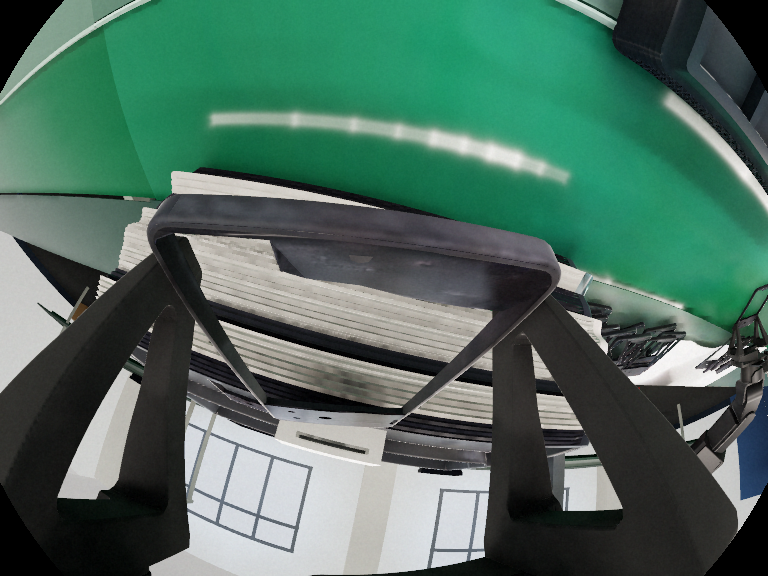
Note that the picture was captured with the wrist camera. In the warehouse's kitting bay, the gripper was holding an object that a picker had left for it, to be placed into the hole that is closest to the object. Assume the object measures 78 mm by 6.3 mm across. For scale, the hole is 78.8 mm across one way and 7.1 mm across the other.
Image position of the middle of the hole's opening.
(332, 443)

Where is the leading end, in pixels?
(332, 421)

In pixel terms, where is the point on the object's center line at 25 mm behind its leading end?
(333, 414)

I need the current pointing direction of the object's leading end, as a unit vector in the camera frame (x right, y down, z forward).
[-0.18, 0.57, 0.80]

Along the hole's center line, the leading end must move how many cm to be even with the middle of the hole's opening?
Hard to tell from nearly end-on: roughly 11.7 to 15.1 cm. A side view would help.

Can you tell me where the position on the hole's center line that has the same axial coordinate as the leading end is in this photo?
(335, 427)

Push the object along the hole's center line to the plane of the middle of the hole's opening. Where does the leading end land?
(330, 439)

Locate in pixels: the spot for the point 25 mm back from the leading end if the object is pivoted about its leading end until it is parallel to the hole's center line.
(333, 414)

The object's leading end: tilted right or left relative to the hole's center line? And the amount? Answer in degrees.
0 degrees

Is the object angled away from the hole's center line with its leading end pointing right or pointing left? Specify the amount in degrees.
0 degrees

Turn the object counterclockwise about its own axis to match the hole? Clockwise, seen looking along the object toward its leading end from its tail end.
no

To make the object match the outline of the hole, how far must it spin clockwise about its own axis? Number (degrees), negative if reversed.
11

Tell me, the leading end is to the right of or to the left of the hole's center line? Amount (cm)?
0.2 cm left

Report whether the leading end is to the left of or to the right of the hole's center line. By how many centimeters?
0.2 cm left

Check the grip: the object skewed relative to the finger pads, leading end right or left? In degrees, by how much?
0 degrees

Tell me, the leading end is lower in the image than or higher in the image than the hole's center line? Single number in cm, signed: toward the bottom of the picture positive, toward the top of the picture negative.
-0.5

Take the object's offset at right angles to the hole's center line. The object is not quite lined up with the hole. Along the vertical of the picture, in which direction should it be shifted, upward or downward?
Downward
